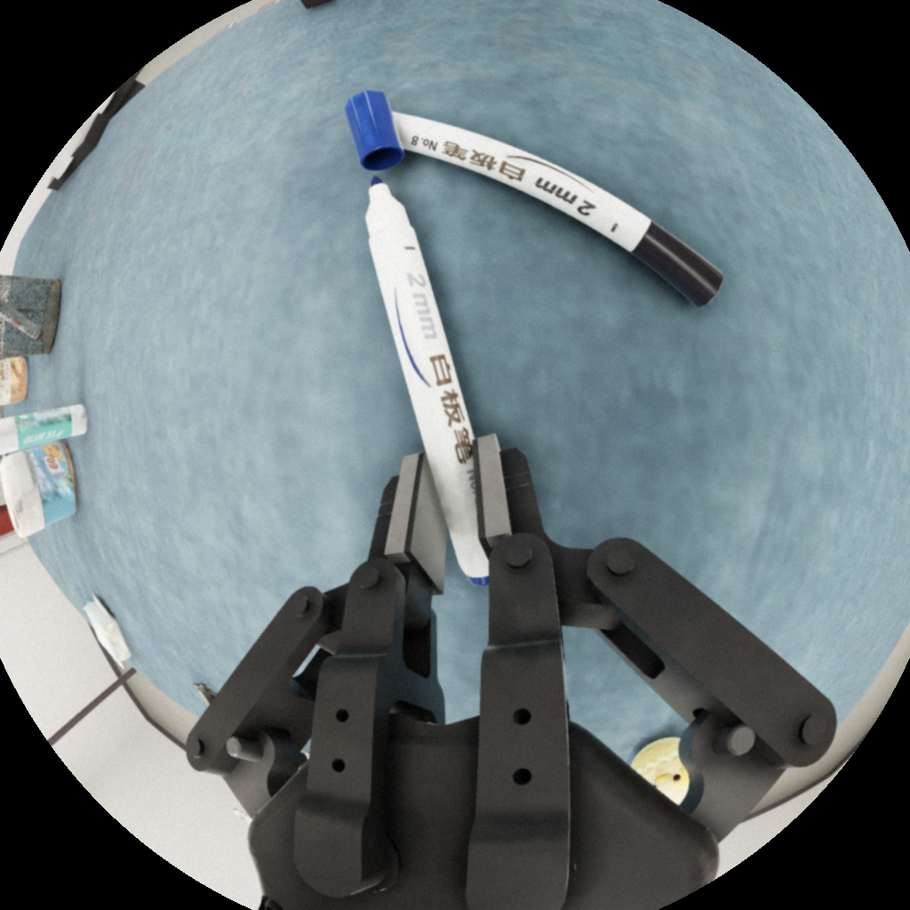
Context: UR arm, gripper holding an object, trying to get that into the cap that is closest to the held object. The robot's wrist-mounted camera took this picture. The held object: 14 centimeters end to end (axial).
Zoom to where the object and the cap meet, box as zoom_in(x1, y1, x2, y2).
zoom_in(310, 120, 440, 250)
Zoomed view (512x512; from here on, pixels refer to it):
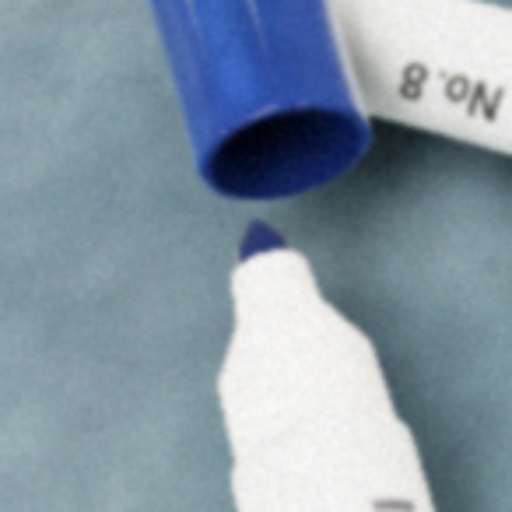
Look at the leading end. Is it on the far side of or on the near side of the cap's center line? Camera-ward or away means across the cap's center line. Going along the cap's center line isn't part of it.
far side
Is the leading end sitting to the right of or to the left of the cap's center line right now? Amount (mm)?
left, 4.0 mm
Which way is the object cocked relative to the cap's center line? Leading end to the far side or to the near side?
far side
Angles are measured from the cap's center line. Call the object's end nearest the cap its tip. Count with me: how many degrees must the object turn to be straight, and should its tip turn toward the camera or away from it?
5.9 degrees, toward the camera.
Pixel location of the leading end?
[255, 224]
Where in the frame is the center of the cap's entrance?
[286, 154]
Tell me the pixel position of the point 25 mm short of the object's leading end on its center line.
[317, 447]
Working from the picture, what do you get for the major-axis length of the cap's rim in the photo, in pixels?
156 px
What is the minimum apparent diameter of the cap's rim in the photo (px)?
79 px
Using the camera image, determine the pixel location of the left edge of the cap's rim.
[210, 176]
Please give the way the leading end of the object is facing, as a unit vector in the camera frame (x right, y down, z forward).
[-0.27, -0.95, -0.16]
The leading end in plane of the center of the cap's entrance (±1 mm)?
no
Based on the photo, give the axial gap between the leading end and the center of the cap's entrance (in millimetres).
5.3 mm
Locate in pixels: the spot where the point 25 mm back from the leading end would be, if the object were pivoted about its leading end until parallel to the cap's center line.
[321, 460]
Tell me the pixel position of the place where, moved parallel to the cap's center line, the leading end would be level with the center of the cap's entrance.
[243, 180]
